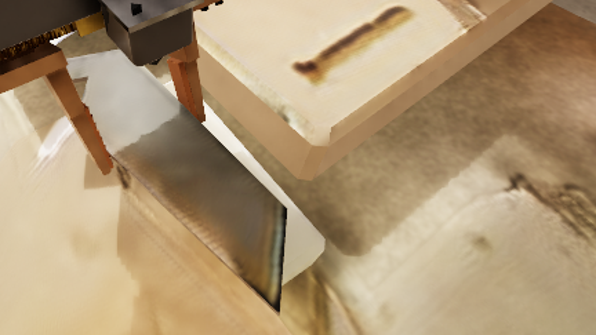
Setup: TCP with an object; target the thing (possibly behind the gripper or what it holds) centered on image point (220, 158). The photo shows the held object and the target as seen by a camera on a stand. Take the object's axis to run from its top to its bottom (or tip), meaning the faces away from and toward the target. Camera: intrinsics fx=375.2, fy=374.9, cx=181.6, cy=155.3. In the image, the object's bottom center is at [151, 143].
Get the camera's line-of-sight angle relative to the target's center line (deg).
31°
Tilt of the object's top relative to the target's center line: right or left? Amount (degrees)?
left, 4°
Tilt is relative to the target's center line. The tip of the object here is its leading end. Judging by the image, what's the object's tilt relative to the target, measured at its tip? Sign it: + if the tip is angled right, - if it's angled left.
4°
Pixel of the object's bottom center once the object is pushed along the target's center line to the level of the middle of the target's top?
[157, 168]
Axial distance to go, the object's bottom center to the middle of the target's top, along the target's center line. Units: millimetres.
25.4 mm
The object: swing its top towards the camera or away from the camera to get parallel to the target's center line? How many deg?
towards, 8°
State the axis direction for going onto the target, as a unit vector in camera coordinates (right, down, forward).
[0.06, 0.52, 0.85]
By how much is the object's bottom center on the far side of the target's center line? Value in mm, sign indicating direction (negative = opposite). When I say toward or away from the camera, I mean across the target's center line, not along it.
-2.7
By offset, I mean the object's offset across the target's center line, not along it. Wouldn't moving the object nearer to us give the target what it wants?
No
